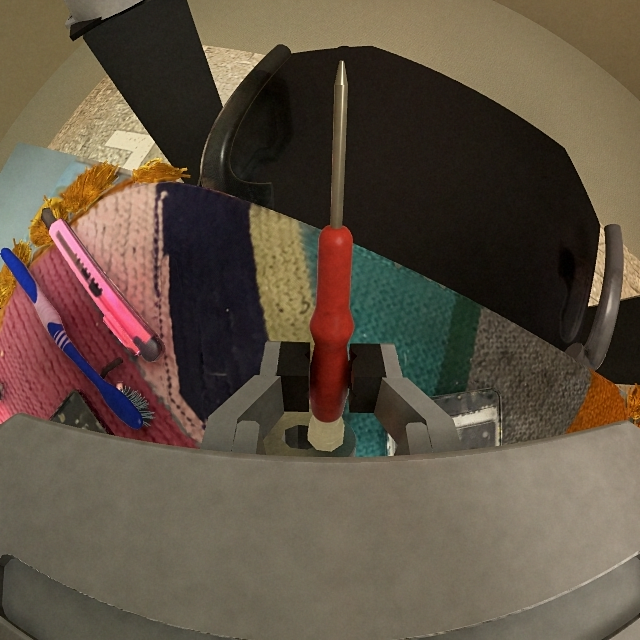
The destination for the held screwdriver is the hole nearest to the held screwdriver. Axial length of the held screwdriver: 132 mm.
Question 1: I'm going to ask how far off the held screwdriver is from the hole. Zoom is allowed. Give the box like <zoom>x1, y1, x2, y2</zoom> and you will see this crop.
<zoom>240, 310, 460, 530</zoom>
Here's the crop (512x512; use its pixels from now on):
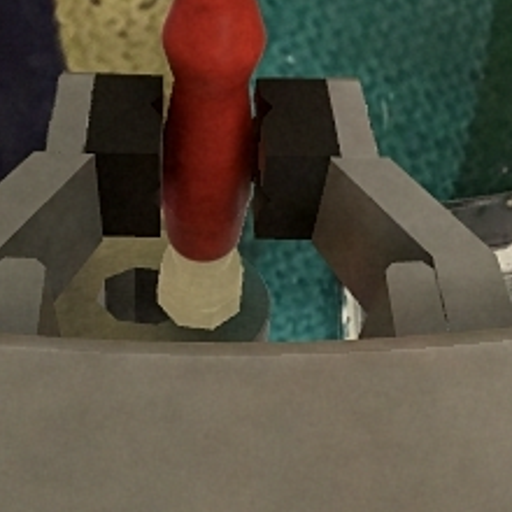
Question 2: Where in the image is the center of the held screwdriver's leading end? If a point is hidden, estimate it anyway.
(199, 295)
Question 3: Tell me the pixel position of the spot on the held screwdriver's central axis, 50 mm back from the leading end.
(210, 94)
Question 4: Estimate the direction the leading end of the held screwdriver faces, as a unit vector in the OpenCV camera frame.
[-0.02, 0.81, 0.59]
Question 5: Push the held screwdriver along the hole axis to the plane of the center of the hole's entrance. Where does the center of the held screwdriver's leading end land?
(198, 315)
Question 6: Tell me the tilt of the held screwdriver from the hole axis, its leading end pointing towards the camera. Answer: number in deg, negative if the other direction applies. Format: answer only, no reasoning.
-19
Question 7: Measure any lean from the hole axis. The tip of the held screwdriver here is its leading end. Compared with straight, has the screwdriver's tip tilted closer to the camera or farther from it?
Farther from the camera.
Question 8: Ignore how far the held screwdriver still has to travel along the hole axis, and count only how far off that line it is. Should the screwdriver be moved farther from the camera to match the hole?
Yes
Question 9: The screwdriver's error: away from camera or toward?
Toward the camera.
